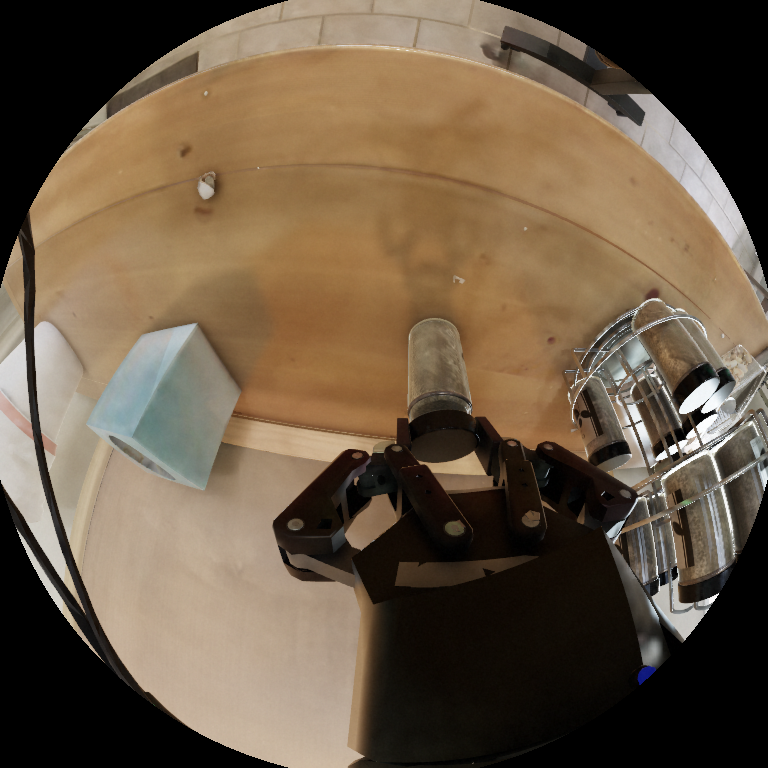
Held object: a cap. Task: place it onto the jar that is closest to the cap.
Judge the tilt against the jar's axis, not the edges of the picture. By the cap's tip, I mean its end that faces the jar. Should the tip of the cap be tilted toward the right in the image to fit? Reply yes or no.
yes

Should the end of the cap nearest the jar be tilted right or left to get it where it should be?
right

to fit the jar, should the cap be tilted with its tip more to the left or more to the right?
right

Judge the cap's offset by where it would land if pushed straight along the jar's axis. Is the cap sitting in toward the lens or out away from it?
in

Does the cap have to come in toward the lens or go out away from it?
out

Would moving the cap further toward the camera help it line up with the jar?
No
